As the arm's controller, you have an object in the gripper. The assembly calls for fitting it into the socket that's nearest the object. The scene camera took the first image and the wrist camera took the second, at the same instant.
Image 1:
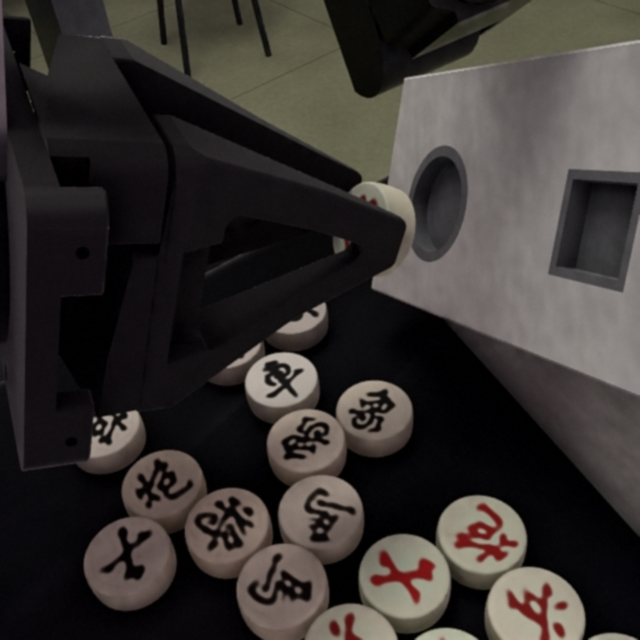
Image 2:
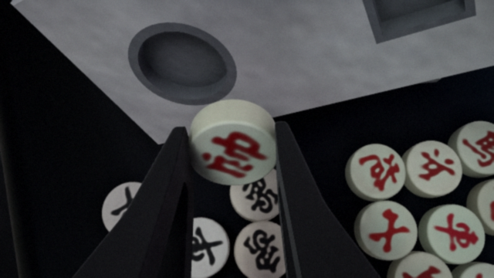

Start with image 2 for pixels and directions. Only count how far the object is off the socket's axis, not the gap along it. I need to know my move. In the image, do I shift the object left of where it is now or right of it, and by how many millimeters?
Left of it, 21 mm
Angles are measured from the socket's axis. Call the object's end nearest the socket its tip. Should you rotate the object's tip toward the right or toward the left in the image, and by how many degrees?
Toward the right, 5°
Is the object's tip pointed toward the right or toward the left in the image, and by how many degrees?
Toward the left, 5°
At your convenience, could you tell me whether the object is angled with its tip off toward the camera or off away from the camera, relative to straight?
Away
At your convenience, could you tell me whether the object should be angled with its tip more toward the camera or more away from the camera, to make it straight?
Toward
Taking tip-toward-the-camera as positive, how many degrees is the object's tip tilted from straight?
-11 degrees
